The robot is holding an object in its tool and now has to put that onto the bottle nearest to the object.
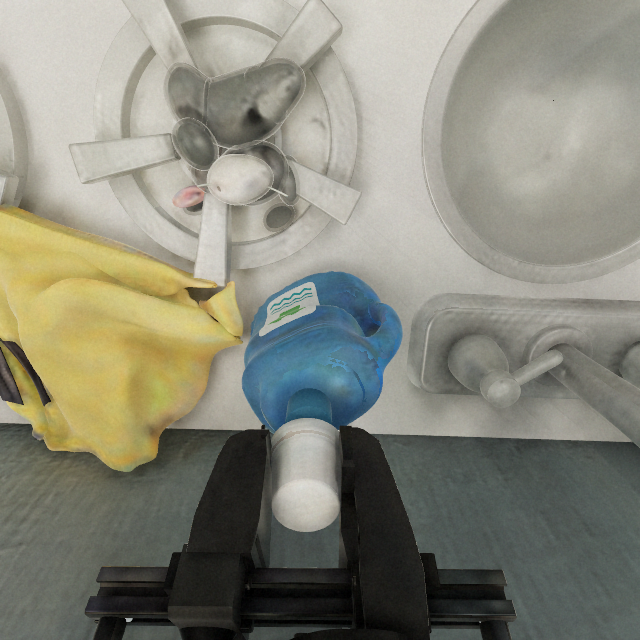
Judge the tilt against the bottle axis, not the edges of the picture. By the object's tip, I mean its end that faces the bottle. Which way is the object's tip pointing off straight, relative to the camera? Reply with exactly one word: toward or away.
toward
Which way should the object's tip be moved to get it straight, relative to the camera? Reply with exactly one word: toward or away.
away
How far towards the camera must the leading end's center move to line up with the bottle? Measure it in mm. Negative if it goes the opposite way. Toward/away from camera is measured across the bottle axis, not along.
7.1
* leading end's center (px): (307, 449)
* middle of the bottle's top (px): (308, 427)
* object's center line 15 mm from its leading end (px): (306, 483)
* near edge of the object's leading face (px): (308, 416)
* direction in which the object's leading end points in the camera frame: [-0.01, -0.37, 0.93]
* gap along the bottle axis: 1.5 mm
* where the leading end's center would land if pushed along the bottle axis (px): (307, 446)
